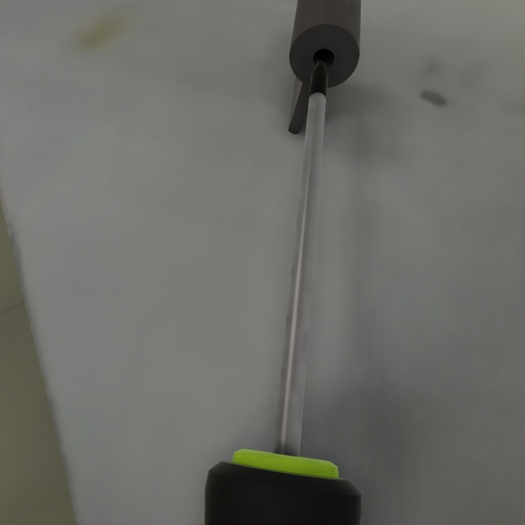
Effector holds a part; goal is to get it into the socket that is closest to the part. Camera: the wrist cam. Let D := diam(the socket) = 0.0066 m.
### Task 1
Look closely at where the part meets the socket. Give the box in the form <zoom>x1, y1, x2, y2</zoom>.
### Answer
<zoom>220, 0, 430, 210</zoom>
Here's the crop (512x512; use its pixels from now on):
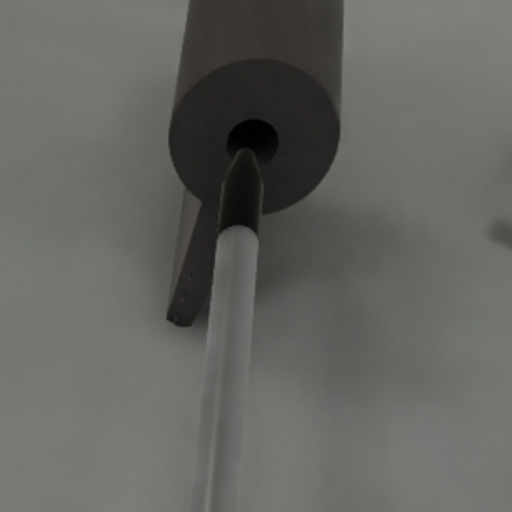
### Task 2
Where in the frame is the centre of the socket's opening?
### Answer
[252, 143]
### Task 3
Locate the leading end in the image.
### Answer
[245, 153]
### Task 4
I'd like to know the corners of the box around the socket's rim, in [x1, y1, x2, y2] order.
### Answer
[226, 119, 278, 167]
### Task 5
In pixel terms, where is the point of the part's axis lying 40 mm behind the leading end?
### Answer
[220, 425]
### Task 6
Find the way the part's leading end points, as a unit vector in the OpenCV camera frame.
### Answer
[0.13, -0.89, 0.44]
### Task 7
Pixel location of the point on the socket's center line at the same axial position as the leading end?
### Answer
[246, 207]
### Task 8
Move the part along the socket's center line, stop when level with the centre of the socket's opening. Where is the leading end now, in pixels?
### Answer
[252, 88]
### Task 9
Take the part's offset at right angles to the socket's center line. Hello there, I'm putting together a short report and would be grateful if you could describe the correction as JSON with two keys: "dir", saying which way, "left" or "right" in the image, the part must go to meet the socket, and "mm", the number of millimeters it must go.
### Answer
{"dir": "right", "mm": 1}
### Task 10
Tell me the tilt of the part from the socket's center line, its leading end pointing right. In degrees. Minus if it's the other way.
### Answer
-0.3
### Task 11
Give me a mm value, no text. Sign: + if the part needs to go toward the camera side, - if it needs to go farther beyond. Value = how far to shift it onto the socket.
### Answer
-7
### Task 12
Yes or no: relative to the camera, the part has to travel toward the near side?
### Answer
No
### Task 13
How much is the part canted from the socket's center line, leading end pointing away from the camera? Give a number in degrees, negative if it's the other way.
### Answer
0.7
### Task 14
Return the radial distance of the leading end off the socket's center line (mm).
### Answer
7 mm
